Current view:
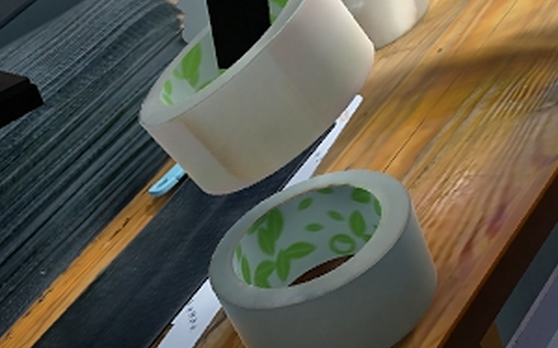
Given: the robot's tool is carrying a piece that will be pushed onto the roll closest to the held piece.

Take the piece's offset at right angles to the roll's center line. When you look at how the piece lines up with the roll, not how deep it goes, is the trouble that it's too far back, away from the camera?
Yes

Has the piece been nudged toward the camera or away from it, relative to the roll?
Away from it

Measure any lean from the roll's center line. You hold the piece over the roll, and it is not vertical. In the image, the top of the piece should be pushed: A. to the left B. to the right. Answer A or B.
B

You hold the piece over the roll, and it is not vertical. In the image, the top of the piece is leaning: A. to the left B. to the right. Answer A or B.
A

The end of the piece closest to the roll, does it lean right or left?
It leans right.

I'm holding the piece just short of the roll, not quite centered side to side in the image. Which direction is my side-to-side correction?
Leftward.

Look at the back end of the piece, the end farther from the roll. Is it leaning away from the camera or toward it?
Away
